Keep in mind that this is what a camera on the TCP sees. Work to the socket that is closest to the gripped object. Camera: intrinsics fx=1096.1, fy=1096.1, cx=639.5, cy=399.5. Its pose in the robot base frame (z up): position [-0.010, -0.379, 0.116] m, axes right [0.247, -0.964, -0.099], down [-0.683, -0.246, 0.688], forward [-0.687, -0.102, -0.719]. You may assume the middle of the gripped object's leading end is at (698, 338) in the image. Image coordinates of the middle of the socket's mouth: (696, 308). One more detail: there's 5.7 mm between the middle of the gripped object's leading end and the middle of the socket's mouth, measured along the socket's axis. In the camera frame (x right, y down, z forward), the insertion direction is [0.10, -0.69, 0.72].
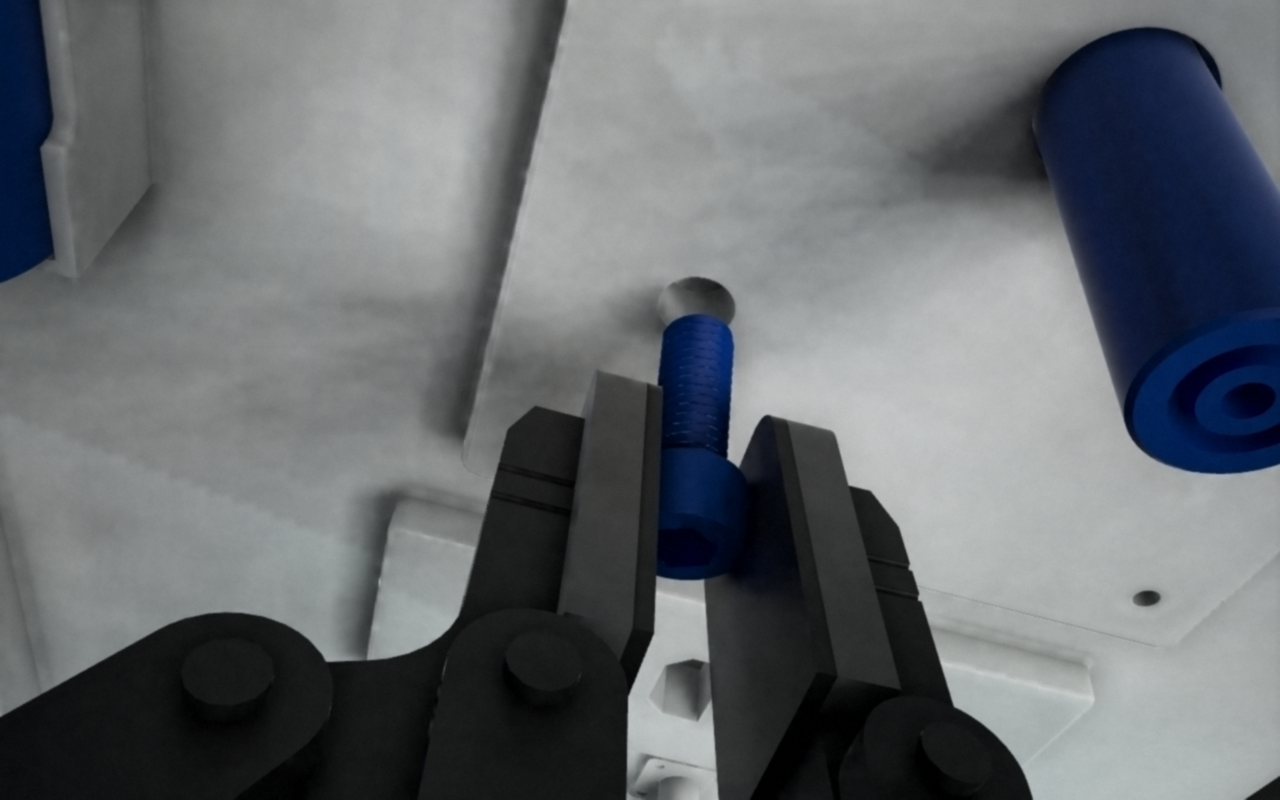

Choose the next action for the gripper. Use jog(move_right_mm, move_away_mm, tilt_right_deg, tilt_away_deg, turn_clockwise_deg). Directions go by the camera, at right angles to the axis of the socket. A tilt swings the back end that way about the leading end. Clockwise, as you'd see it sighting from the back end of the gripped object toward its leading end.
jog(-0.6, 0.2, 0, -7, 0)

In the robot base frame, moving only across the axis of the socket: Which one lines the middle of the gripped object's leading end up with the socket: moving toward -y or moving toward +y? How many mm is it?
0.5 mm +y

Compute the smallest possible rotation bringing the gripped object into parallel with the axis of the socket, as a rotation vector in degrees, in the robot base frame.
[-2, 7, 0]

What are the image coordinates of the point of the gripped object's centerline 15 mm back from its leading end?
(689, 443)

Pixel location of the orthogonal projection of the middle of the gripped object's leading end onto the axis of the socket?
(693, 339)

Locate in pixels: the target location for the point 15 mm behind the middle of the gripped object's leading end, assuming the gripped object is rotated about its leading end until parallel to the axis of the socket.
(689, 431)

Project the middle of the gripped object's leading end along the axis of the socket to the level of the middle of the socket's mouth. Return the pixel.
(701, 307)
